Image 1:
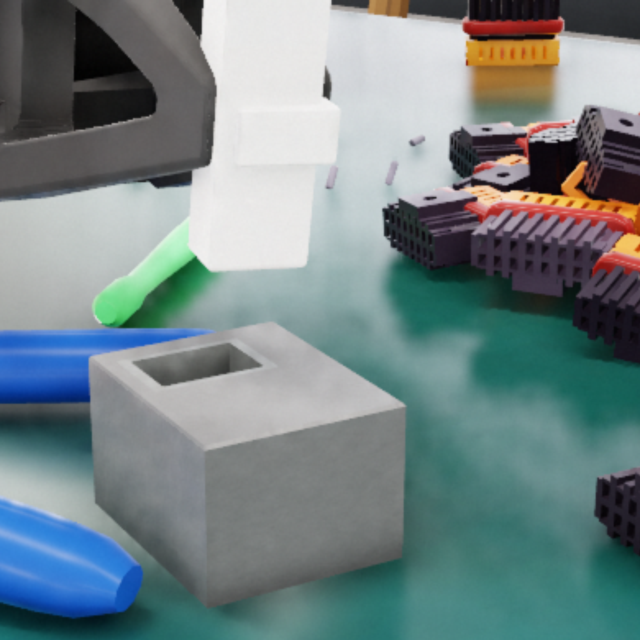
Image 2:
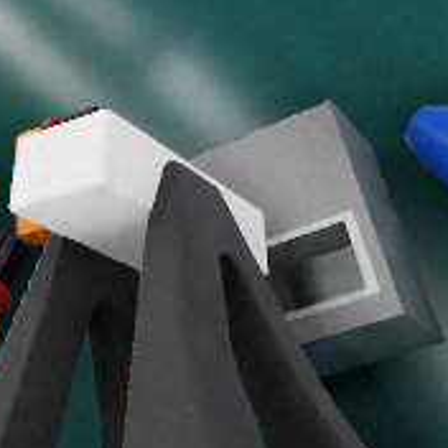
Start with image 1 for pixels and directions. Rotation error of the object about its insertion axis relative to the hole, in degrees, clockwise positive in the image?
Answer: +8.7
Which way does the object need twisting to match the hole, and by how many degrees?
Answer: Counterclockwise, 8.7°
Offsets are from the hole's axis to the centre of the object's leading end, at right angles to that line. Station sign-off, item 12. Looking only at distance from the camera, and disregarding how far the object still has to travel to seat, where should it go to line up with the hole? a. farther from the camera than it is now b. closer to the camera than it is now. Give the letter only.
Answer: b
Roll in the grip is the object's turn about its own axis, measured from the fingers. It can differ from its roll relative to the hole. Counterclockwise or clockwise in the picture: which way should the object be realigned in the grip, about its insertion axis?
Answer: counterclockwise
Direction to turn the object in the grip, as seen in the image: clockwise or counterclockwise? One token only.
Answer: counterclockwise
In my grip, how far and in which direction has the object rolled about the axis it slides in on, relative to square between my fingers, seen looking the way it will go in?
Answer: 7.6° clockwise
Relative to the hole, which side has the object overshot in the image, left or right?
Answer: Right
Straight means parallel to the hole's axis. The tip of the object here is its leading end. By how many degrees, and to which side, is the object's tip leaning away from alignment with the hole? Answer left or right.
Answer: 4.8 degrees, left
